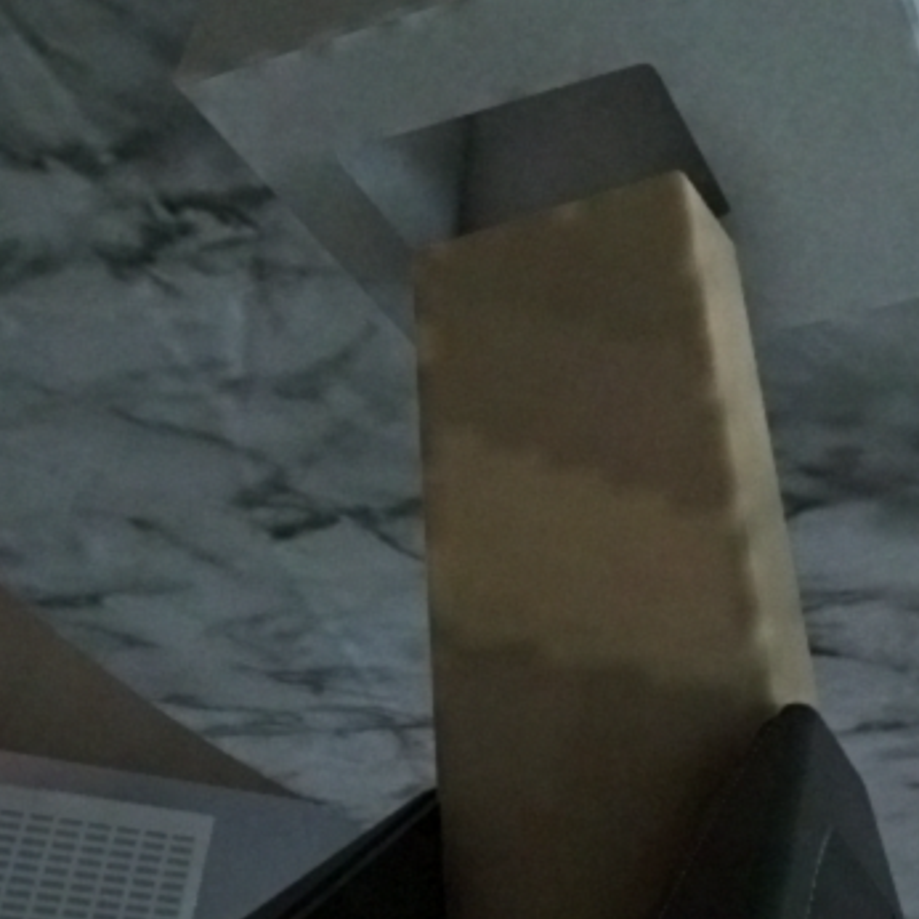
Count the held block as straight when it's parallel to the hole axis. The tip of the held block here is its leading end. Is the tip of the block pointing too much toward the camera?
Yes
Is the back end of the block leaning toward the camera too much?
No
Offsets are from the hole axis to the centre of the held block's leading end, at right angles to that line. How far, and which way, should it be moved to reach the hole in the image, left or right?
4 mm left
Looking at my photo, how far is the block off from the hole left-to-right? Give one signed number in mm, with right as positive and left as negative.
+4 mm
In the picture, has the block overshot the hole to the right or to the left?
It has overshot to the right.
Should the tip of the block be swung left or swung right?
It should be swung right.
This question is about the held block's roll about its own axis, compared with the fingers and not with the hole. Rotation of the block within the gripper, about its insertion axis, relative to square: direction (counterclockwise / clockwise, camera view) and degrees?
clockwise, 2°
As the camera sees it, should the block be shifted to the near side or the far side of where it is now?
the near side
